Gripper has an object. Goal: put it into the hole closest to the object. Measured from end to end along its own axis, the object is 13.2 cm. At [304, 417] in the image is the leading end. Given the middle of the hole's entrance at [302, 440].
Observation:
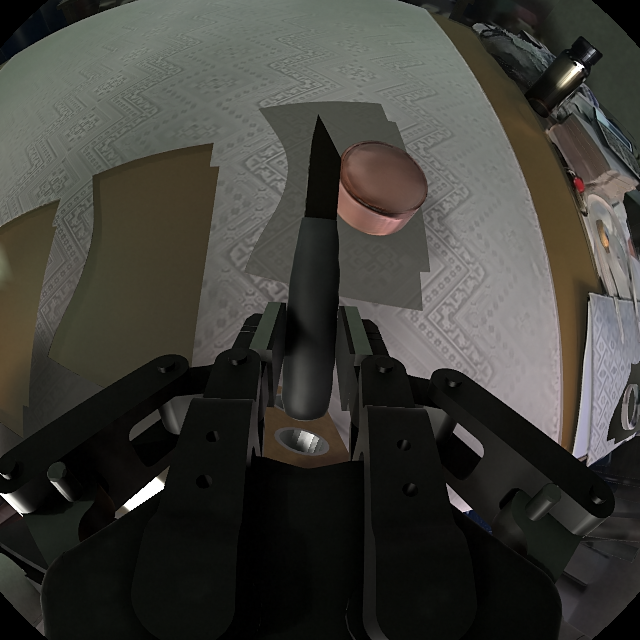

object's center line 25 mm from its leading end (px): [308, 367]
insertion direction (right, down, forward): [-0.31, 0.93, 0.18]
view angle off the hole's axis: 56°
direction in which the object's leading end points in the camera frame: [-0.10, 0.97, 0.21]
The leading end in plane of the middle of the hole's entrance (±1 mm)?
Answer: no
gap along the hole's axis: 15 mm
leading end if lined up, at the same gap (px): [311, 417]
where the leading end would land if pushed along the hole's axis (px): [295, 441]
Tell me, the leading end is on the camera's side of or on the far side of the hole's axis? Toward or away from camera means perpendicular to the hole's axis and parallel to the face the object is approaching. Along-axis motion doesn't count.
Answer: camera's side
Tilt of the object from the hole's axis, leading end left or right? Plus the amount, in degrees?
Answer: right, 13°
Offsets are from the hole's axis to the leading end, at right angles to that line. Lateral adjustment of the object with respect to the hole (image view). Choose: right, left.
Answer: Right
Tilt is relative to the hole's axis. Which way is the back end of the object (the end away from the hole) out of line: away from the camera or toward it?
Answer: Toward it
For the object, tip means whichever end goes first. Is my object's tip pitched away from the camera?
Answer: Yes.
